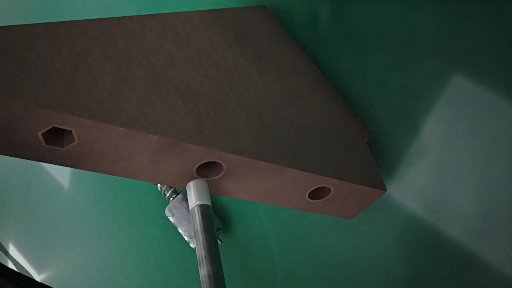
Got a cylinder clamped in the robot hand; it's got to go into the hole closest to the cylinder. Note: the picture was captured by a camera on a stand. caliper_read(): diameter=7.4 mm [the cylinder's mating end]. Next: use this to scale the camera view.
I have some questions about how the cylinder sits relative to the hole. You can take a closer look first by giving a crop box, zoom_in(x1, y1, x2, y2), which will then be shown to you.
zoom_in(120, 120, 270, 270)
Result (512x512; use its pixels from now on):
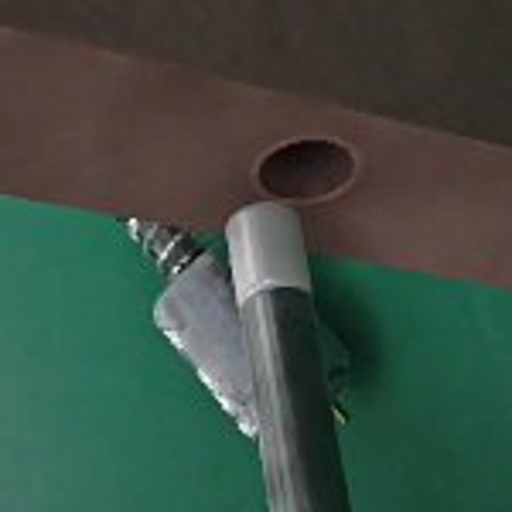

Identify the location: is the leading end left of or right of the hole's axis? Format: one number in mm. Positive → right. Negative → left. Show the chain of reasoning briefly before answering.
Leading end at (261, 218), hole at (306, 170)
Gap along the axis ≈ 2.6 mm
Pushed straight in, it lands at (258, 197)
Its miss has a component of 51.0 px left
Scale that way ≈ 9.9 px/mm
Offset = 51.0 / 9.9 = 5.2 mm
Answer: -5.2

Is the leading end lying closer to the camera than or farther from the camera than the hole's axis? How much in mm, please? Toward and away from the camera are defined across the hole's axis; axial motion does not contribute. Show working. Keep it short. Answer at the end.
Leading end at (261, 218), hole at (306, 170)
Gap along the axis ≈ 2.6 mm
Pushed straight in, it lands at (258, 197)
Its miss has a component of 18.9 px farther from the camera
Scale that way ≈ 5.85 px/mm
Offset = 18.9 / 5.85 = 3.2 mm
Answer: farther, 3.2 mm

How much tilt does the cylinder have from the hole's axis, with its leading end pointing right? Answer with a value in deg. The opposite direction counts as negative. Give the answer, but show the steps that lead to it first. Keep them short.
Leading end at (261, 218)
20 mm back along its center line: (291, 395)
If it were straight, that would be at (286, 391)
The difference has a component of 4.4 px right
At about 10.76 px/mm, that's 4.4 / 10.76 = 0.4 mm
Its rear end leans asin(0.4 / 20) = 1° that way, so its leading end points left
Answer: -1
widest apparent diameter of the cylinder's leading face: 73 px
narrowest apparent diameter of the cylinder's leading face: 39 px
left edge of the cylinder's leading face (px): (225, 224)
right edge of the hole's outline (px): (353, 162)
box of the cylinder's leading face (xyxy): [225, 197, 297, 237]
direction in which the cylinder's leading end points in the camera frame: [-0.21, -0.79, 0.58]
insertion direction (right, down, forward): [-0.19, -0.76, 0.63]
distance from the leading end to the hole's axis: 6.1 mm
